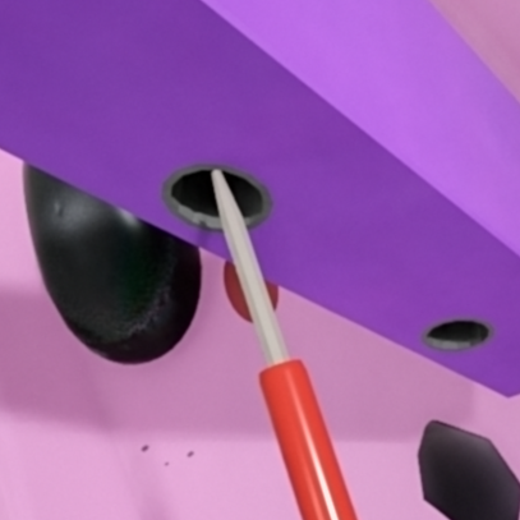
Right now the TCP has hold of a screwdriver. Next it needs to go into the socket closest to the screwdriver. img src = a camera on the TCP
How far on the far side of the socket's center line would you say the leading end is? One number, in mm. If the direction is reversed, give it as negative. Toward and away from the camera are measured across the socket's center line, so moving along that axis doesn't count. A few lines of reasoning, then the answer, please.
Leading end at (216, 172), socket at (218, 201)
Gap along the axis ≈ 1.1 mm
Pushed straight in, it lands at (216, 164)
Its miss has a component of 35.9 px nearer to the camera
Scale that way ≈ 5.97 px/mm
Offset = 35.9 / 5.97 = 6.0 mm
Answer: -6.0

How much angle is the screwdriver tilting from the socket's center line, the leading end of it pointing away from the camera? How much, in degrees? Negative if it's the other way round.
-8

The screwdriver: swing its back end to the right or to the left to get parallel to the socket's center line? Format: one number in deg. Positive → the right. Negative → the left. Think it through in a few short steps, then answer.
Leading end at (216, 172)
30 mm back along its center line: (306, 448)
If it were straight, that would be at (185, 454)
The difference has a component of 124.2 px to the right
At about 11.66 px/mm, that's 124.2 / 11.66 = 10.7 mm
Its back end leans asin(10.7 / 30) = 21° that way, so its leading end points to the left
Answer: -21

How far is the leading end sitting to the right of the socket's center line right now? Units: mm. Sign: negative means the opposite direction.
-0.5
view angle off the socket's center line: 51°
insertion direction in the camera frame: [-0.04, -0.87, 0.49]
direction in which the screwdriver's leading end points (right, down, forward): [-0.34, -0.91, 0.25]
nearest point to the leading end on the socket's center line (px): (217, 208)
